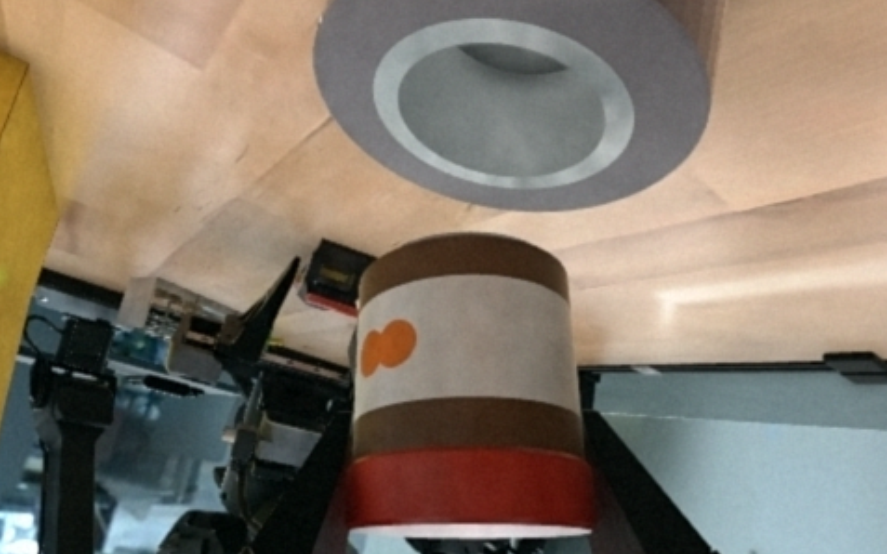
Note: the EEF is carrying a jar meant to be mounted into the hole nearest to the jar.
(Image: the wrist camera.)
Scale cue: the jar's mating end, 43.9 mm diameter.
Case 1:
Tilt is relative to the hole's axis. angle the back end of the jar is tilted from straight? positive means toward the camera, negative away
+9°

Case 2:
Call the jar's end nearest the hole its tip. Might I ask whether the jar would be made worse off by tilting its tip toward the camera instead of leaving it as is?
No

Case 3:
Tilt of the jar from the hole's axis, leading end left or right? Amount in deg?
Left, 13°
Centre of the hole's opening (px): (497, 121)
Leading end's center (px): (462, 282)
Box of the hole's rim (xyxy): [398, 43, 605, 177]
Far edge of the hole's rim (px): (485, 173)
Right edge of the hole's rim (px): (600, 142)
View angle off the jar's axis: 62°
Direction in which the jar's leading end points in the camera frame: [0.01, -0.94, 0.33]
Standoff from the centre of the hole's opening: 39 mm
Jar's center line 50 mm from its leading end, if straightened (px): (408, 514)
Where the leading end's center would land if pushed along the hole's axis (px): (499, 121)
